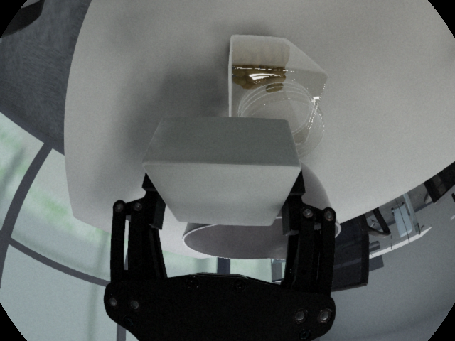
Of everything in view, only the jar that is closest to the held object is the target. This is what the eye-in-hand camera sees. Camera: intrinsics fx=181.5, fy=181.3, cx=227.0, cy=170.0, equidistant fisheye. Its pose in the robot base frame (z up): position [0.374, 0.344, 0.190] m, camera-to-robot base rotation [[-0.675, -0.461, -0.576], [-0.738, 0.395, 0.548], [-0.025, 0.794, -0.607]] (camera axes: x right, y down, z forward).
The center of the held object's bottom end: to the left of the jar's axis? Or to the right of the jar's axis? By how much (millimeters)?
31.7 mm left

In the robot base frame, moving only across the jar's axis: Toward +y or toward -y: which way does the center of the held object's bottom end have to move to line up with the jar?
-y

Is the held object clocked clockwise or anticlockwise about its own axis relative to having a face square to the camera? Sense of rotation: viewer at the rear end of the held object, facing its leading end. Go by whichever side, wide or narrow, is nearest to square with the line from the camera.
anticlockwise

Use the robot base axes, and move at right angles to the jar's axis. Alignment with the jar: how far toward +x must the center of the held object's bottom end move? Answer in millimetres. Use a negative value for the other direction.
-10.0

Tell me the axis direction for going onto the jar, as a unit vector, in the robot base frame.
[0.00, 0.00, -1.00]

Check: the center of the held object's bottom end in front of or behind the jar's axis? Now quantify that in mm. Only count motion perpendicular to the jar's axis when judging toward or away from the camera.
8.2 mm behind

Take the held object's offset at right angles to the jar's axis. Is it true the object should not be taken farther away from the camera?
Yes
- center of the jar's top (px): (283, 136)
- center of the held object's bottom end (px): (225, 160)
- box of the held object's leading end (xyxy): [159, 117, 290, 189]
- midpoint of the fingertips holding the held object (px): (223, 171)
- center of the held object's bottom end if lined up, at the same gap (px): (285, 143)
